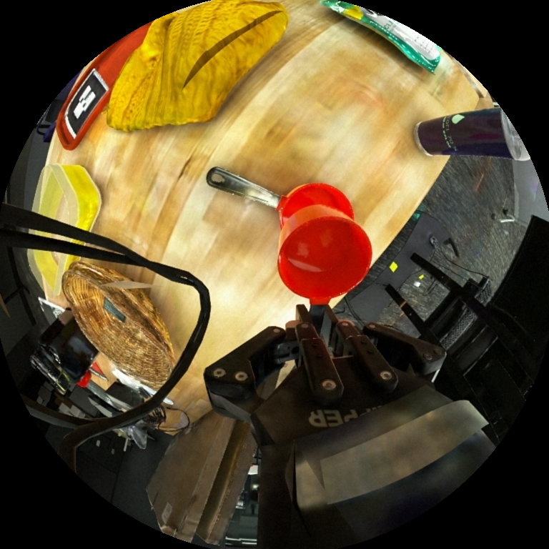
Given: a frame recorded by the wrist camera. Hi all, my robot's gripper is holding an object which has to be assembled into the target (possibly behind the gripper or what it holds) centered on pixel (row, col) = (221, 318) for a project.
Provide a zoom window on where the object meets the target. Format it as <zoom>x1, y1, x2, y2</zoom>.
<zoom>230, 130, 410, 310</zoom>
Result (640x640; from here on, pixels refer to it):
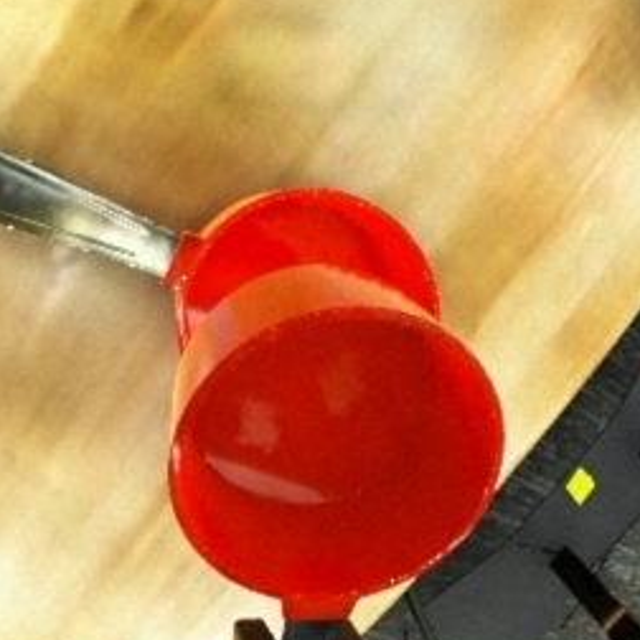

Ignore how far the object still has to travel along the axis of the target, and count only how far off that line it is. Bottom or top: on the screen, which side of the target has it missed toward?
bottom

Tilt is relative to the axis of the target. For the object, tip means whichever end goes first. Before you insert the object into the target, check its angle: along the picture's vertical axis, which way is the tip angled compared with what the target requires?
Up

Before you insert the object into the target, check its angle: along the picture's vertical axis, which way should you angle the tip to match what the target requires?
Down
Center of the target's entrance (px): (314, 325)
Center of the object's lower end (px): (312, 395)
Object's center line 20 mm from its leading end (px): (331, 441)
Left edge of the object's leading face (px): (174, 393)
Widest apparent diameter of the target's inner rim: 252 px
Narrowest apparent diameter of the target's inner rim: 246 px
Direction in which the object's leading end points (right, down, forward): [0.00, -0.58, 0.82]
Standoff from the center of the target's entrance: 37.2 mm
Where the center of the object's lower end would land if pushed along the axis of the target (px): (282, 355)
